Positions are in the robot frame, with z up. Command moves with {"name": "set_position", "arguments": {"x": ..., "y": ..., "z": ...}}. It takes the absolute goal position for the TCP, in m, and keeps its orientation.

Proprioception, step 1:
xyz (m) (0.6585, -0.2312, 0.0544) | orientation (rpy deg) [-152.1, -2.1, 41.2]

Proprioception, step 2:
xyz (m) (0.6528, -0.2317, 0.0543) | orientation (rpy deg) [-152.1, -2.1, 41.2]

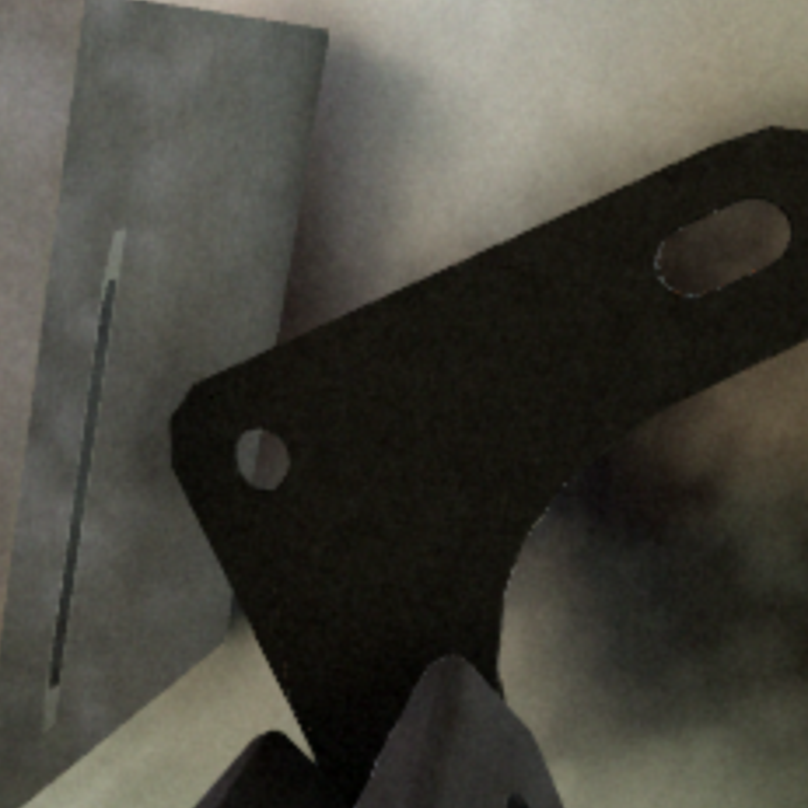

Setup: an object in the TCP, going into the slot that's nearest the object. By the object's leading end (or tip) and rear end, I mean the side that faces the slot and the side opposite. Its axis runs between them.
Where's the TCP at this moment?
(0.6528, -0.2317, 0.0543)
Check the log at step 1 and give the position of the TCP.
(0.6585, -0.2312, 0.0544)
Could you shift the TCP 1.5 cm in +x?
{"name": "set_position", "arguments": {"x": 0.6678, "y": -0.2317, "z": 0.0543}}
